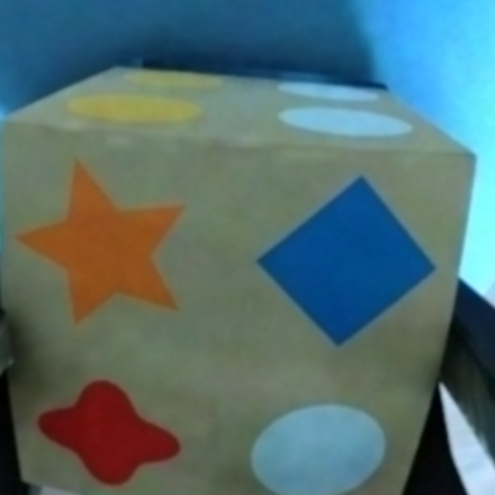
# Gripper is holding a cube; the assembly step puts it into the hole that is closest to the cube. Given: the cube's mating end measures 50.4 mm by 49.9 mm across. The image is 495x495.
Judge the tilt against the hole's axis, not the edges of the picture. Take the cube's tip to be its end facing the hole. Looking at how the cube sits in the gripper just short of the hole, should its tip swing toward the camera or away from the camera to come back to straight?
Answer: Its tip should swing 11.8° toward the camera.

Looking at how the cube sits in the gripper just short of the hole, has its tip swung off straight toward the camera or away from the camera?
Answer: Its tip has swung 11.8° away from the camera.
